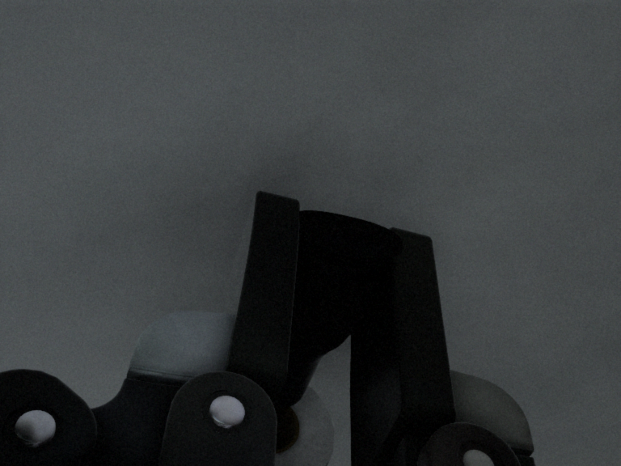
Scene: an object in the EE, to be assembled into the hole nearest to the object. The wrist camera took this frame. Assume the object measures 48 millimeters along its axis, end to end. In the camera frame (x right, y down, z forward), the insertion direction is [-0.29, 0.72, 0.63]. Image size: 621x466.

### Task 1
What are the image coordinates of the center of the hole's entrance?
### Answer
[266, 423]
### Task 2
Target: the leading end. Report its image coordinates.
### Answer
[278, 384]
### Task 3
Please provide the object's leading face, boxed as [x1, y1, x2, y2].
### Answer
[252, 361, 304, 408]
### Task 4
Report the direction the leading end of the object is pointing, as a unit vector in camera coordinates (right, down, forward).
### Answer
[-0.26, 0.65, 0.72]
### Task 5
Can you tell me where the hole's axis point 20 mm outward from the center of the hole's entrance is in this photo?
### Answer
[293, 366]
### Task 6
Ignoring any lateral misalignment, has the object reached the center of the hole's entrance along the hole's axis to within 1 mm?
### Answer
No
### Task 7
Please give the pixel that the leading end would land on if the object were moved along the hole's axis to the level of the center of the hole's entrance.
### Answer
[265, 412]
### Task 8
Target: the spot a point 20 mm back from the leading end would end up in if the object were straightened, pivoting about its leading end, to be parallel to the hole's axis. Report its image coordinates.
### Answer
[307, 321]
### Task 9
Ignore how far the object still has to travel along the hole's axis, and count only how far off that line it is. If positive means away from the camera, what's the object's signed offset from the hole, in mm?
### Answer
+2.3 mm
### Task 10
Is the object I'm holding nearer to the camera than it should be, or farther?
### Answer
It's farther than it should be.
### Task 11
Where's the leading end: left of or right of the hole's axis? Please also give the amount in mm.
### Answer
1.1 mm left
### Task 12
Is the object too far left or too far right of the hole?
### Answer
left
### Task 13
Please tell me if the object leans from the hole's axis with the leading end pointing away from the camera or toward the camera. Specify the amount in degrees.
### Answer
7° away
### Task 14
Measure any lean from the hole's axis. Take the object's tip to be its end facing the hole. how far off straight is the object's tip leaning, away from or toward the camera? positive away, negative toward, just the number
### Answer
+7°
